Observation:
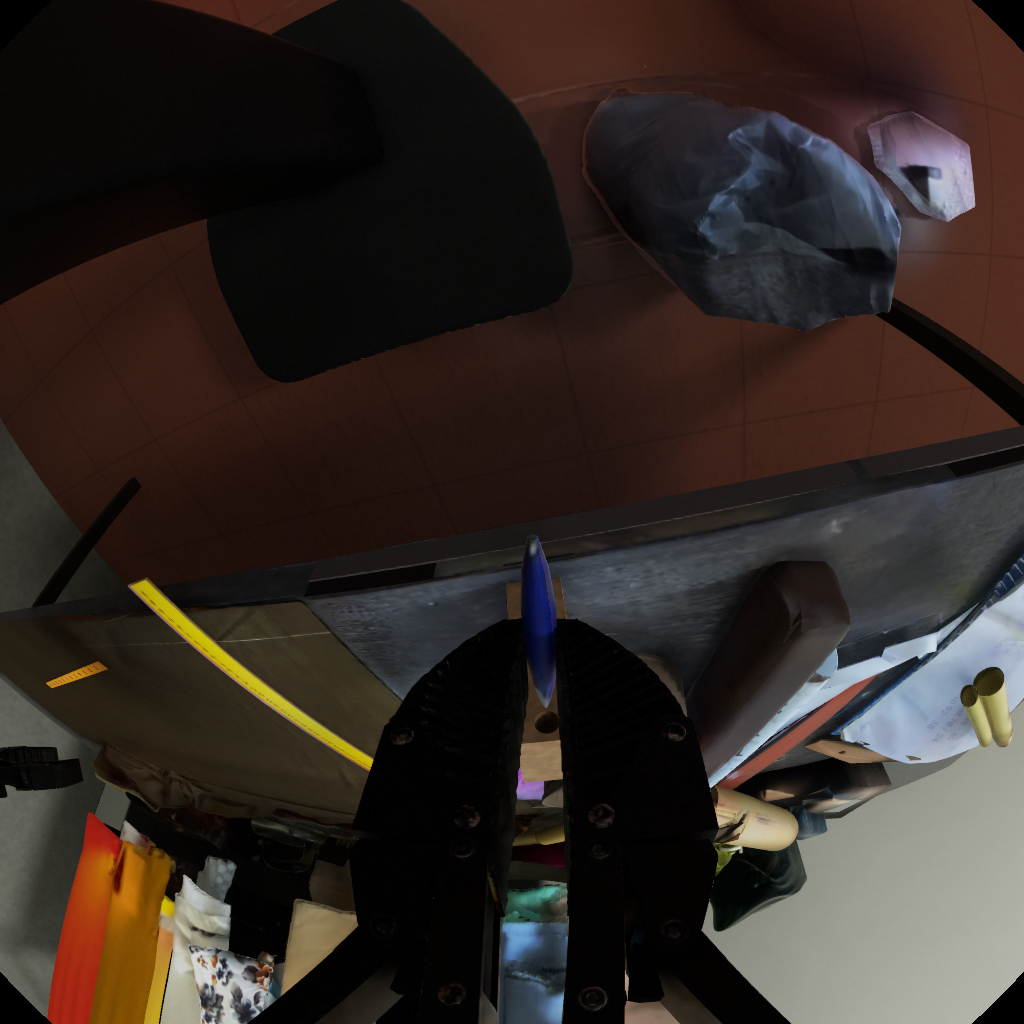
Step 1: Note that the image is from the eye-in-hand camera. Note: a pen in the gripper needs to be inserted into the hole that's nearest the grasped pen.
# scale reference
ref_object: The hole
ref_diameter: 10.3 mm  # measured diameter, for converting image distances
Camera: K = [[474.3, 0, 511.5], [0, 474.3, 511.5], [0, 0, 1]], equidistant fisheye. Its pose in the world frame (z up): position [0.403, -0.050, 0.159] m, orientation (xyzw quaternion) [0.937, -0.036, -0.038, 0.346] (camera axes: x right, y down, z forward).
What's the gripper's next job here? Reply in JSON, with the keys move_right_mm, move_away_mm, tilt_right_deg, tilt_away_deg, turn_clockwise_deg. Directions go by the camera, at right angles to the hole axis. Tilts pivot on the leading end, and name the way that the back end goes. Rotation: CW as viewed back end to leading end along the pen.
{"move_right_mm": -0.1, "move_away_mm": 3.6, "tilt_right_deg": 0, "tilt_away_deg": 1, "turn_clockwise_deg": 0}
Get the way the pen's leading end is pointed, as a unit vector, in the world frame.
[-0.01, -1.00, -0.02]
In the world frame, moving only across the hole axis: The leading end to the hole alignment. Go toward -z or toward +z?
-z
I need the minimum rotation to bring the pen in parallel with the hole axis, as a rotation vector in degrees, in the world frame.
[-1, 0, 0]
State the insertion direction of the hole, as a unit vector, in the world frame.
[0.00, -1.00, 0.00]
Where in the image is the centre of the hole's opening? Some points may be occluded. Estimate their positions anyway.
(546, 722)
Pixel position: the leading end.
(545, 706)
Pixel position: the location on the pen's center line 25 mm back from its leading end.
(543, 673)
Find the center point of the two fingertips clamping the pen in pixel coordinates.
(541, 655)
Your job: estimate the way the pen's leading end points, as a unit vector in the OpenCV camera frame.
[0.09, 0.75, 0.66]
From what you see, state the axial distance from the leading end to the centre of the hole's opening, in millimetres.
23 mm
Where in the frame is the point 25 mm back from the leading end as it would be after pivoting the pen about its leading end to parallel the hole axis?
(543, 672)
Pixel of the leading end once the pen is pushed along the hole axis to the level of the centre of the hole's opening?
(547, 730)
